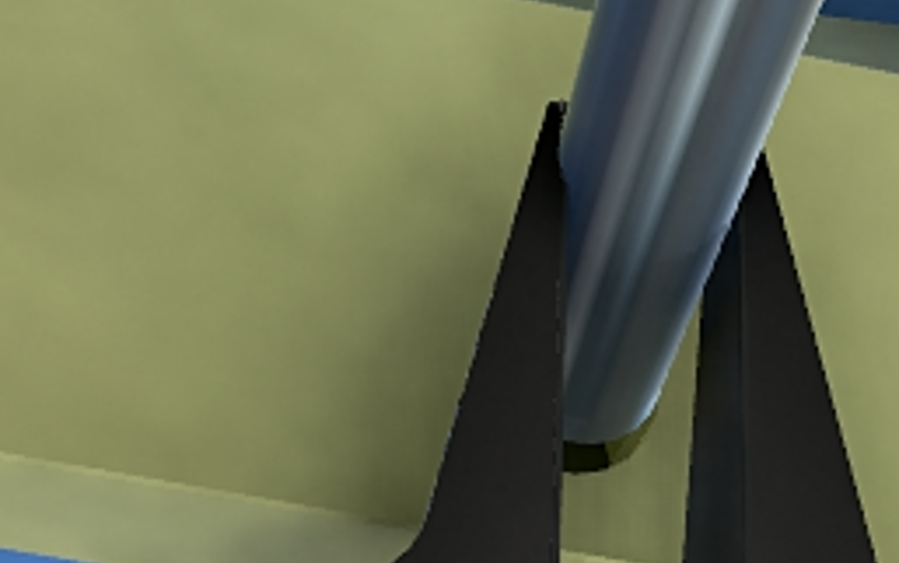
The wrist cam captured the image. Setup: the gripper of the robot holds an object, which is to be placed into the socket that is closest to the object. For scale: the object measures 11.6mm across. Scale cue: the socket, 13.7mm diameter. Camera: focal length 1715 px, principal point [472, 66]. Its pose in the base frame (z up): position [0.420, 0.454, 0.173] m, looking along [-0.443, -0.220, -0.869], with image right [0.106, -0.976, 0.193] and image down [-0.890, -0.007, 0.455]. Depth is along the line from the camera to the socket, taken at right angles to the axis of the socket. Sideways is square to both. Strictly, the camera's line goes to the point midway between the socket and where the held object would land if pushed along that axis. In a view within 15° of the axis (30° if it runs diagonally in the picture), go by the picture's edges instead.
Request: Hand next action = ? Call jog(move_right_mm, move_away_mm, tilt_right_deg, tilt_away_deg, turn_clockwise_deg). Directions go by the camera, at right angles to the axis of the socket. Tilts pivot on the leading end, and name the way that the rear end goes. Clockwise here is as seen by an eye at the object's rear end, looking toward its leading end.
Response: jog(-0.3, 0.4, 5, -1, 0)
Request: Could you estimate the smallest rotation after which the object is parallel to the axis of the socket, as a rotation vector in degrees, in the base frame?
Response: [2, -3, -3]
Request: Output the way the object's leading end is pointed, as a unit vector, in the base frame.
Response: [-0.91, -0.07, -0.42]
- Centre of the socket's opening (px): [568, 385]
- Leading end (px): [581, 369]
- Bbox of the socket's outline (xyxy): [476, 301, 658, 474]
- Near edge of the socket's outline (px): [527, 460]
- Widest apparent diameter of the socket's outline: 187 px
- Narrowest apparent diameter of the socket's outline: 163 px
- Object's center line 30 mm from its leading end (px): [664, 124]
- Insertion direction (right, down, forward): [-0.18, 0.57, 0.80]
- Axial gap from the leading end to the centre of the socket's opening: 3.8 mm
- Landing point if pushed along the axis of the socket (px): [569, 391]
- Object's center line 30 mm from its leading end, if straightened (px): [702, 148]
